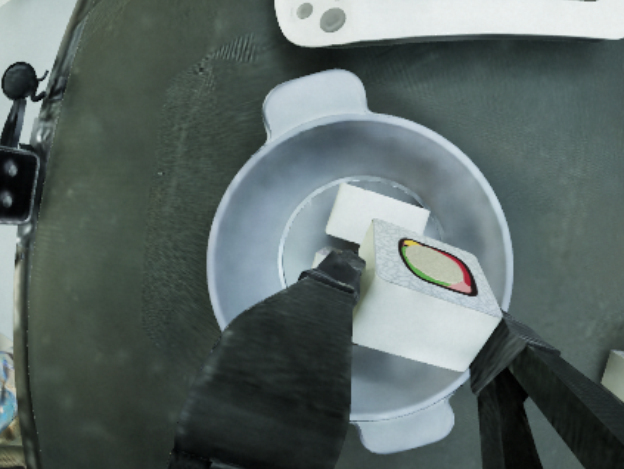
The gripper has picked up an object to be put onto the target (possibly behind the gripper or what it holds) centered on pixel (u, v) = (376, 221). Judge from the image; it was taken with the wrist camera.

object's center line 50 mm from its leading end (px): (411, 350)

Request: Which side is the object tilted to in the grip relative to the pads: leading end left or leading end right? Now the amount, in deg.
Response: left, 1°
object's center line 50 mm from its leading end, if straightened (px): (405, 283)

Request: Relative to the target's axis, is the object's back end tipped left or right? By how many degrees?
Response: right, 2°

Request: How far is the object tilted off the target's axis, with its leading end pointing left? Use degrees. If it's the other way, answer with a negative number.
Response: +2

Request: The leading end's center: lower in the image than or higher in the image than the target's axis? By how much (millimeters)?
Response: lower, 15.2 mm

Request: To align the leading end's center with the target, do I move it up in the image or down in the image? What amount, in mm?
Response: up, 15.2 mm
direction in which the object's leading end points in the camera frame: [-0.09, -0.48, 0.87]
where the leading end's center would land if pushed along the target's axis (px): (396, 260)
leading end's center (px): (397, 262)

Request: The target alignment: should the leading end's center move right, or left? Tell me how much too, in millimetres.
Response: left, 7.9 mm

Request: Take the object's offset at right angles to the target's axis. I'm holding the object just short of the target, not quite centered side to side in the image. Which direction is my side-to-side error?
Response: Rightward.

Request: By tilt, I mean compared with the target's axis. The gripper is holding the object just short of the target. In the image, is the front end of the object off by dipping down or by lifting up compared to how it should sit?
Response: up

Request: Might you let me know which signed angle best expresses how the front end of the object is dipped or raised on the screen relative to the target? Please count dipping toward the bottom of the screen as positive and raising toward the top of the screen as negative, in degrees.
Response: -23°
